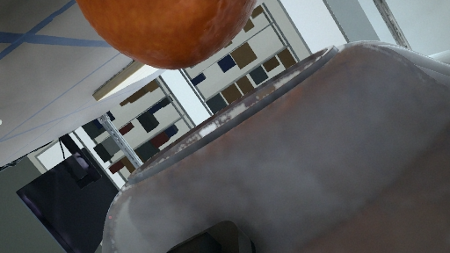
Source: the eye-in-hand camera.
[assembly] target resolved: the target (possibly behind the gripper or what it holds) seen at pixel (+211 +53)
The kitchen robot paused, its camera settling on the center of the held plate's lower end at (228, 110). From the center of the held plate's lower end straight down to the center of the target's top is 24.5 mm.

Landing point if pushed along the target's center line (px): (196, 63)
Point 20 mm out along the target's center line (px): (237, 91)

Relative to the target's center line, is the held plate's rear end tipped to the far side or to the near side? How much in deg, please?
5.1° to the near side

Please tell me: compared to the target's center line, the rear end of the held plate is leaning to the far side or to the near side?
Near side
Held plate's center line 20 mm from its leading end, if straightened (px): (252, 146)
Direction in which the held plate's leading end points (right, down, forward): [-0.54, -0.84, -0.09]
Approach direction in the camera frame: [-0.56, -0.81, -0.17]

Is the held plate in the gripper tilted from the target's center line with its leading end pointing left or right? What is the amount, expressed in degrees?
1.4° right

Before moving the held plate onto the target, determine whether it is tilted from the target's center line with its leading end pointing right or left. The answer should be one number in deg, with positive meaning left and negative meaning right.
-1.4
